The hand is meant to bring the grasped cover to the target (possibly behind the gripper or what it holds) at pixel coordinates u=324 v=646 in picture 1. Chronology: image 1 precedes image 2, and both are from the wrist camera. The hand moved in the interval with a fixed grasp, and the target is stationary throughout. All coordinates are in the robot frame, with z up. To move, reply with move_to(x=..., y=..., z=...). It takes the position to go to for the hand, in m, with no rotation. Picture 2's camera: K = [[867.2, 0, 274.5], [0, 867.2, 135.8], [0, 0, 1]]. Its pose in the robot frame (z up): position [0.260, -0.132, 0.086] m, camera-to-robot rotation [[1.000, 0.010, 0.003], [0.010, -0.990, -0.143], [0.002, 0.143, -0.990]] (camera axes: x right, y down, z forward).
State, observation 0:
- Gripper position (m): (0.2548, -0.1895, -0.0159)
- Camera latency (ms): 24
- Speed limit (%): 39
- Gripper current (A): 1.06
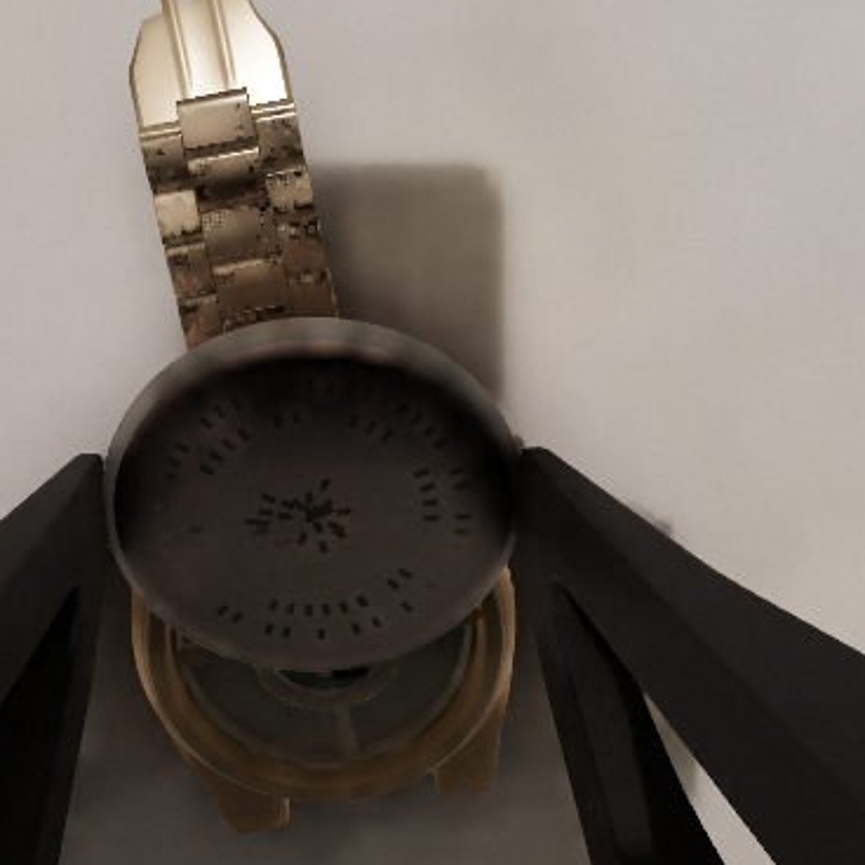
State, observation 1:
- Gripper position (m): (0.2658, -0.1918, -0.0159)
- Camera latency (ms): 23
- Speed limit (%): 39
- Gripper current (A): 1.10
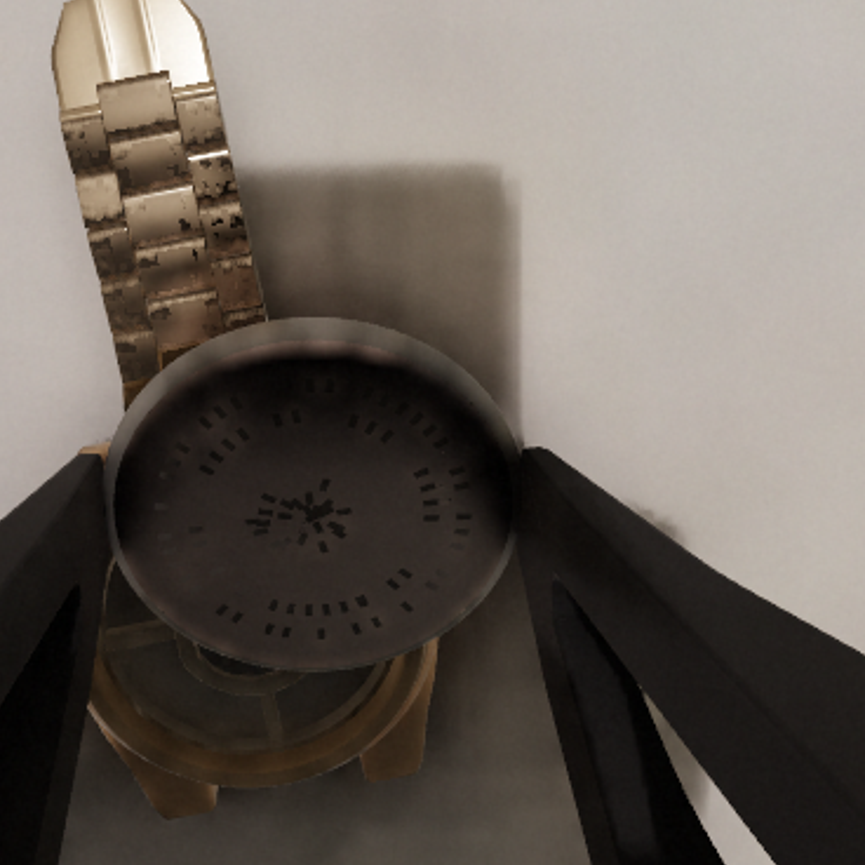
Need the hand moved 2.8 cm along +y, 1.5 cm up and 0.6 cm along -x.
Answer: move_to(x=0.2598, y=-0.1638, z=-0.0009)
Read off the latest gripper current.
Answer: 1.10 A
